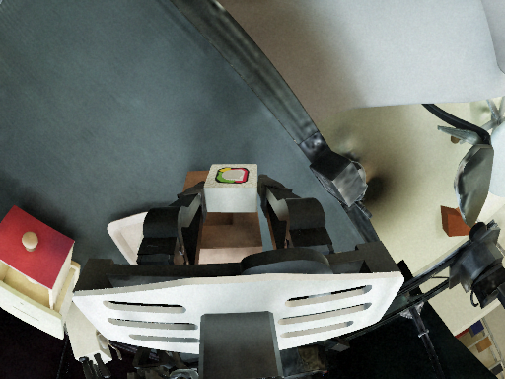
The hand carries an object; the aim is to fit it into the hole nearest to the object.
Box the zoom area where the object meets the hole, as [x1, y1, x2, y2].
[150, 100, 330, 280]
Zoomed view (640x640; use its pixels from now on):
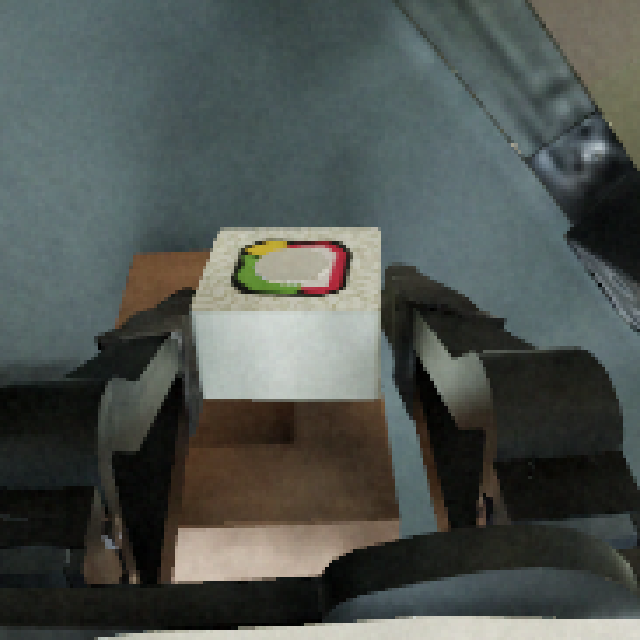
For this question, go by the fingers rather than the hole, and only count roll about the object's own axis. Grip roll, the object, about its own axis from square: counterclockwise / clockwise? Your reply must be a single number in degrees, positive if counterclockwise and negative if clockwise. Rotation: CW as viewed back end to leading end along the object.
-6
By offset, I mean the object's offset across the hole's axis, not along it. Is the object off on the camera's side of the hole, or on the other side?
the camera's side
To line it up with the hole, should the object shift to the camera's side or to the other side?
the other side
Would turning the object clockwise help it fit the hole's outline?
No.
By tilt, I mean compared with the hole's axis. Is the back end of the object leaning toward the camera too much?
No
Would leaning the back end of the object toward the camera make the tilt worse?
No
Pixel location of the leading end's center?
[297, 352]
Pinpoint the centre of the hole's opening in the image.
[213, 389]
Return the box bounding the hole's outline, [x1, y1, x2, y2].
[124, 336, 295, 449]
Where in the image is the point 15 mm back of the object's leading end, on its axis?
[293, 293]
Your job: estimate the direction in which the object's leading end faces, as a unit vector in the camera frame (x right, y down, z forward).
[0.01, 0.86, 0.51]
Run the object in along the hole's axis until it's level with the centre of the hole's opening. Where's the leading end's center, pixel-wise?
[300, 398]
